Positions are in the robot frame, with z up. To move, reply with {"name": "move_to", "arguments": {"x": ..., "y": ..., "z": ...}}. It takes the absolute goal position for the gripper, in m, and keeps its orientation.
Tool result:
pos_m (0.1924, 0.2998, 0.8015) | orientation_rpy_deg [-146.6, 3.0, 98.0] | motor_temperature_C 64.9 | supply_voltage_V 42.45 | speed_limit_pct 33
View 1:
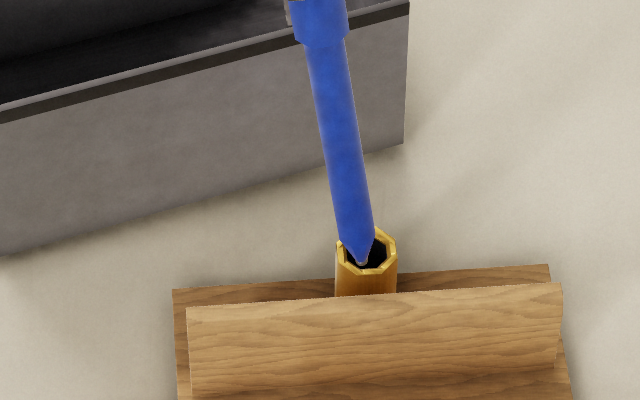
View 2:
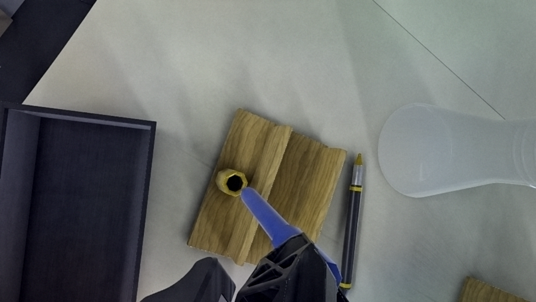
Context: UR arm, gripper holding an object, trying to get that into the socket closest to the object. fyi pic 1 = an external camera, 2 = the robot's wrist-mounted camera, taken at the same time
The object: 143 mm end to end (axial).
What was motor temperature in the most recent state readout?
64.9 C
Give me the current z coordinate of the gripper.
0.8015 m
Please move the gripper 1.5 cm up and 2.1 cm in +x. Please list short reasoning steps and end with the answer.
Now at (0.1924, 0.2998, 0.8015)
Move by (0.0210, 0.0000, 0.0150)
x: 0.1924 + 0.0210 = 0.2134
y: 0.2998 + 0.0000 = 0.2998
z: 0.8015 + 0.0150 = 0.8165
=> {"name": "move_to", "arguments": {"x": 0.2134, "y": 0.2998, "z": 0.8165}}
